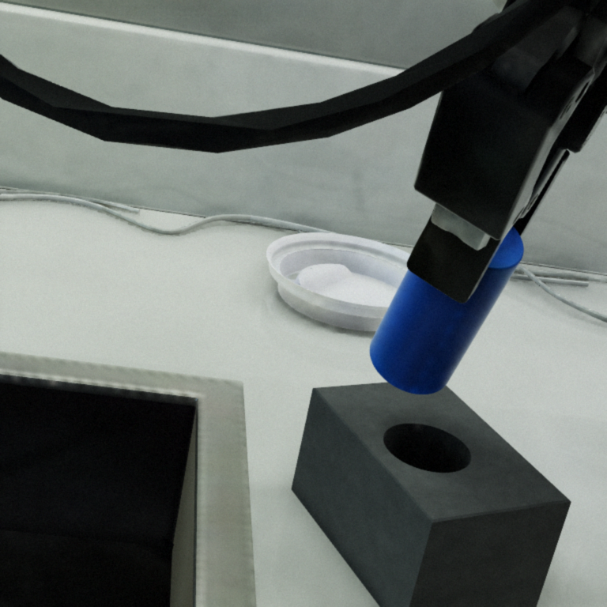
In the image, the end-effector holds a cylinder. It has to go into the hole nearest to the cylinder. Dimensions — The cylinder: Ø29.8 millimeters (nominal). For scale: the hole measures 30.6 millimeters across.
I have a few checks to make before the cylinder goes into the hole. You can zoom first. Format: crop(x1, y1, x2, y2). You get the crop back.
crop(280, 190, 600, 510)
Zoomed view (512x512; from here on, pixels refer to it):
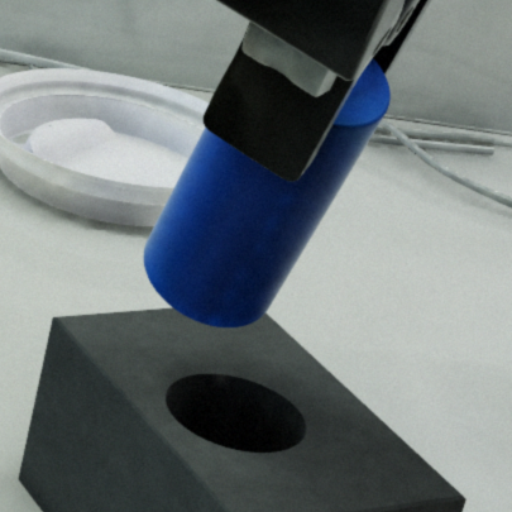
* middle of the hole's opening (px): (235, 411)
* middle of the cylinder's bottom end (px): (207, 274)
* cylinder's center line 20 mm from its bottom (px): (242, 212)
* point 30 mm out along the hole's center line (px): (268, 288)
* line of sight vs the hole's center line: 61 deg
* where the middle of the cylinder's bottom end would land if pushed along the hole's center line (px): (183, 369)
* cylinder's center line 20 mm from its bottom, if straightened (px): (228, 190)
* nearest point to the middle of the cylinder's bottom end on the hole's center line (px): (261, 314)

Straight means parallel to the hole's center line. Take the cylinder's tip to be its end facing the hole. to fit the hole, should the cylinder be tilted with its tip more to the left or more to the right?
right

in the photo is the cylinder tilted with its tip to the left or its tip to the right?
left

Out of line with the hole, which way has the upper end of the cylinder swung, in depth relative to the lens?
Toward the lens

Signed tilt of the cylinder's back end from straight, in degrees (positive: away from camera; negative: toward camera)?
-19°

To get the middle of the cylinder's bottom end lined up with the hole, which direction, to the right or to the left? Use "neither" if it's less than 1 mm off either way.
right

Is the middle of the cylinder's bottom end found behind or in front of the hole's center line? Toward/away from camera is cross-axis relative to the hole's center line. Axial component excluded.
behind

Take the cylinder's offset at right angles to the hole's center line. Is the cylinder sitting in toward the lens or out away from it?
out
